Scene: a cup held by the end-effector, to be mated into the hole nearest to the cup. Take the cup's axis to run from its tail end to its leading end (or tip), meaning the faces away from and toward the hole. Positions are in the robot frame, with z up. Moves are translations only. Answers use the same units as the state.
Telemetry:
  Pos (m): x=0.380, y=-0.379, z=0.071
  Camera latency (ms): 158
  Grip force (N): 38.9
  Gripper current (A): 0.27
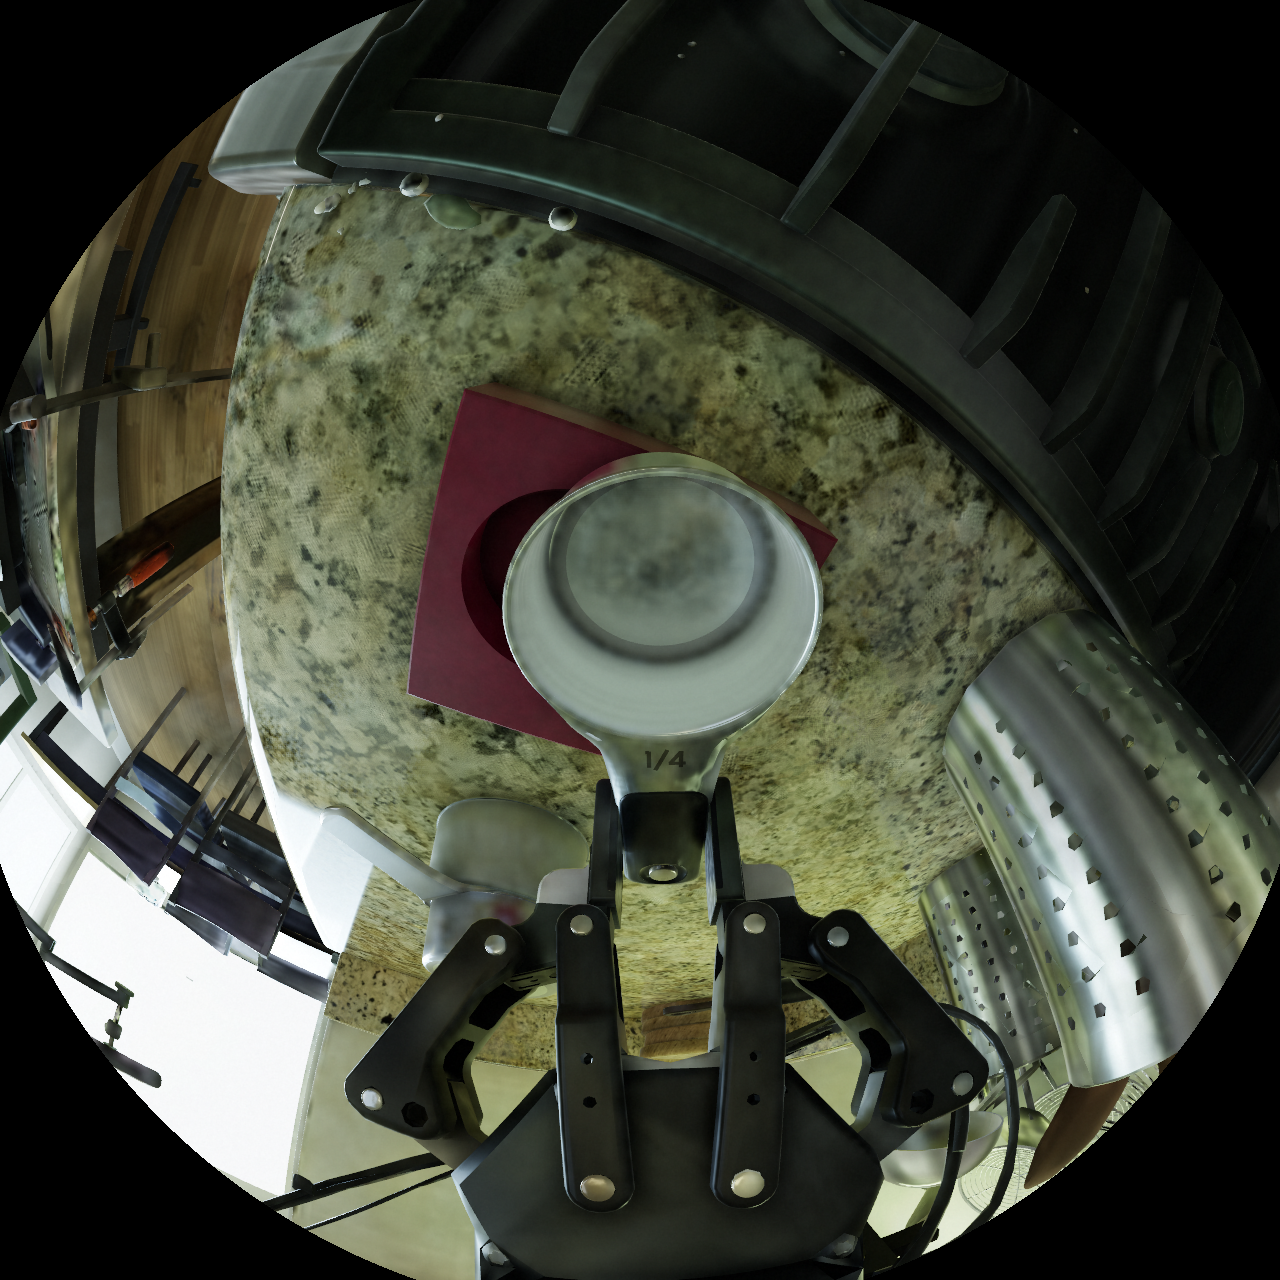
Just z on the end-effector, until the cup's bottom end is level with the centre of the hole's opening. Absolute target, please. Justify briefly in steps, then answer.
Now at x=0.380, y=-0.379, z=0.071
Move by x=0.000, y=0.000, z=-0.012
x: 0.380 + 0.000 = 0.380
y: -0.379 + 0.000 = -0.379
z: 0.071 - 0.012 = 0.059
Answer: x=0.380, y=-0.379, z=0.059
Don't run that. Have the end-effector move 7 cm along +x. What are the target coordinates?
x=0.450, y=-0.379, z=0.071
